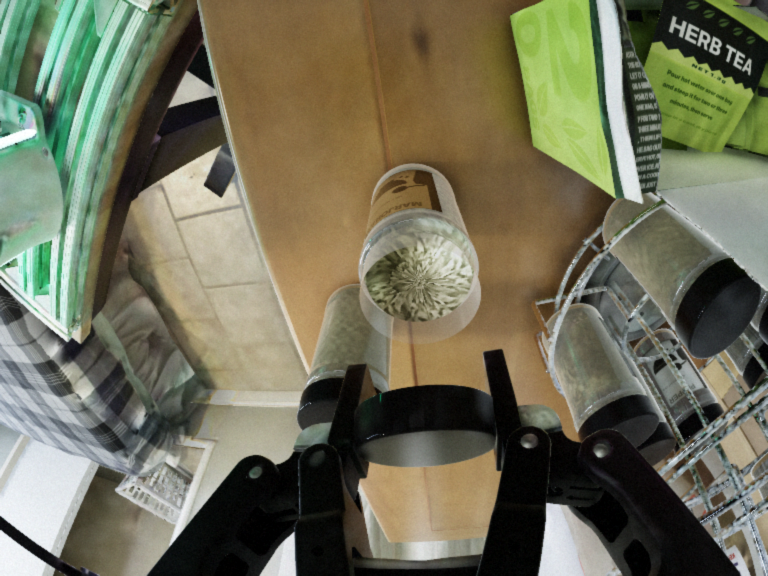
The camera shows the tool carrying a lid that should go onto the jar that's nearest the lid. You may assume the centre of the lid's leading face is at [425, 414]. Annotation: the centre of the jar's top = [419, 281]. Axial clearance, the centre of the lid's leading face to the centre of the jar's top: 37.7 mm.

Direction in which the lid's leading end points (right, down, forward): [-0.01, -0.75, 0.66]
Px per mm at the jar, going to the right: 2.9
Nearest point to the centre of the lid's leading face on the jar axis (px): [424, 360]
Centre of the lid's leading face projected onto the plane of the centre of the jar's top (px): [421, 334]
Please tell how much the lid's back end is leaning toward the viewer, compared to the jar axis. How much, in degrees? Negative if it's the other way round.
-14
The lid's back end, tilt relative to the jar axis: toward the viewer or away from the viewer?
Away
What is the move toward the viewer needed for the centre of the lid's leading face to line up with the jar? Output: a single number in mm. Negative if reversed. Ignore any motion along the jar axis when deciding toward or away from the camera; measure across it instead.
25
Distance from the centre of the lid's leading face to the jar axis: 25 mm
